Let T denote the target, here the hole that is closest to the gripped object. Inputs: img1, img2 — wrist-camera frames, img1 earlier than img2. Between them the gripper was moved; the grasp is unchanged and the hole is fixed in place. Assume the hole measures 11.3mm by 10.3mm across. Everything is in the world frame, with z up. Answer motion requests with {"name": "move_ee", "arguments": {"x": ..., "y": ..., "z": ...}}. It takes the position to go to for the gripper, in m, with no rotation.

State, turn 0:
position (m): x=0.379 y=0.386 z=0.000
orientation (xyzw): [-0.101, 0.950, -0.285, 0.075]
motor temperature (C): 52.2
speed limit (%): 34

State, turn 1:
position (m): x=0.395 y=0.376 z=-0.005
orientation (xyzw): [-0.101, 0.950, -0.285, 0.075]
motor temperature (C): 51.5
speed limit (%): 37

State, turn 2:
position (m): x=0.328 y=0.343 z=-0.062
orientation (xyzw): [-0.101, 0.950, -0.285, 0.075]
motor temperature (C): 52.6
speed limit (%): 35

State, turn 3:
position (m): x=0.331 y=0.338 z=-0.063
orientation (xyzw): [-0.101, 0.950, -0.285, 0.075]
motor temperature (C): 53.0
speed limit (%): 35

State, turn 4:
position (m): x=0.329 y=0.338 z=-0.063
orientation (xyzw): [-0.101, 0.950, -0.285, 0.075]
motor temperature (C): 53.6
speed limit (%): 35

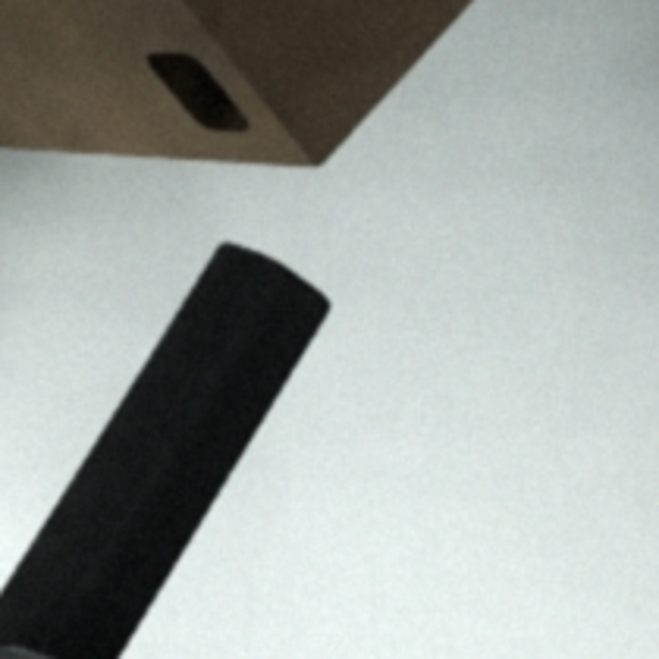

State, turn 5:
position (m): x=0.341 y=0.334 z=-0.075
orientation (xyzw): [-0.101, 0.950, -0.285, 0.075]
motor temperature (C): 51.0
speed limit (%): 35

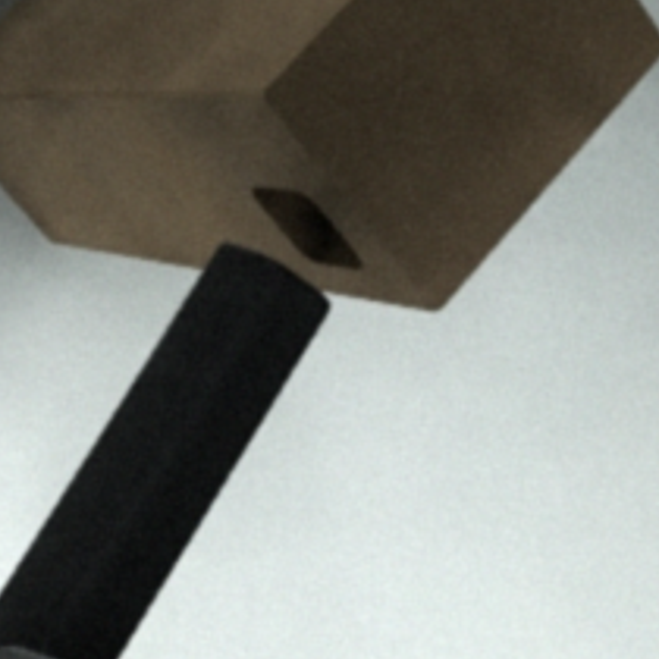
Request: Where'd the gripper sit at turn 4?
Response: x=0.329 y=0.338 z=-0.063

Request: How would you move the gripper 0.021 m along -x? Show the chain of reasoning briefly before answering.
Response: Now at x=0.341 y=0.334 z=-0.075
Move by x=-0.021 y=0.000 z=0.000
x: 0.341 - 0.021 = 0.320
y: 0.334 + 0.000 = 0.334
z: -0.075 + 0.000 = -0.075
Answer: {"name": "move_ee", "arguments": {"x": 0.320, "y": 0.334, "z": -0.075}}
